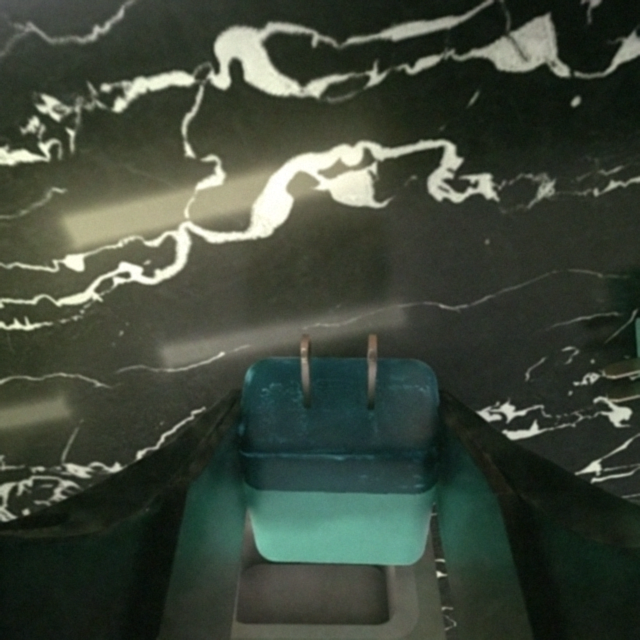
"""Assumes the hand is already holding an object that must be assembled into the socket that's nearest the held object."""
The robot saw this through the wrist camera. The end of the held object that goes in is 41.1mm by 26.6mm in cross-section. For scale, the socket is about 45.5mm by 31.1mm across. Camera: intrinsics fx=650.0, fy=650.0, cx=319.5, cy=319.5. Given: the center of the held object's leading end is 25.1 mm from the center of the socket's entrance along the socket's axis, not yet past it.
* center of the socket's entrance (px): (312, 568)
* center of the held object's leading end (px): (340, 520)
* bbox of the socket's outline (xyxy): [223, 519, 400, 625]
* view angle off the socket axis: 31°
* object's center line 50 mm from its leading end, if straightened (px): (346, 373)
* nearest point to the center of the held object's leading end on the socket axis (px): (312, 514)
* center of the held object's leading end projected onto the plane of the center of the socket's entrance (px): (338, 574)
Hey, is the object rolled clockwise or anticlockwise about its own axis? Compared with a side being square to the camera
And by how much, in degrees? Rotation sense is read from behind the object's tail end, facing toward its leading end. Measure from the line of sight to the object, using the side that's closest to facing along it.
clockwise, 2°
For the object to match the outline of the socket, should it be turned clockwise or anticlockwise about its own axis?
anticlockwise
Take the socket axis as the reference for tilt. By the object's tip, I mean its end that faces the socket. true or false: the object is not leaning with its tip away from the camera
false
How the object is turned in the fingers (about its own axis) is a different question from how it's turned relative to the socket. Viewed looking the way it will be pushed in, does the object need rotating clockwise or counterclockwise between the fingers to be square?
counterclockwise
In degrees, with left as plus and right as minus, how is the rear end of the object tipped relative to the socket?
+2°
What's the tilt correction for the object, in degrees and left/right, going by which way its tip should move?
2° left
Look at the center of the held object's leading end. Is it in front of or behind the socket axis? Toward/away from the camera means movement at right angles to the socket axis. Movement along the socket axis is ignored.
in front
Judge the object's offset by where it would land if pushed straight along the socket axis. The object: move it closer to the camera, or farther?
Farther
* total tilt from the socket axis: 3°
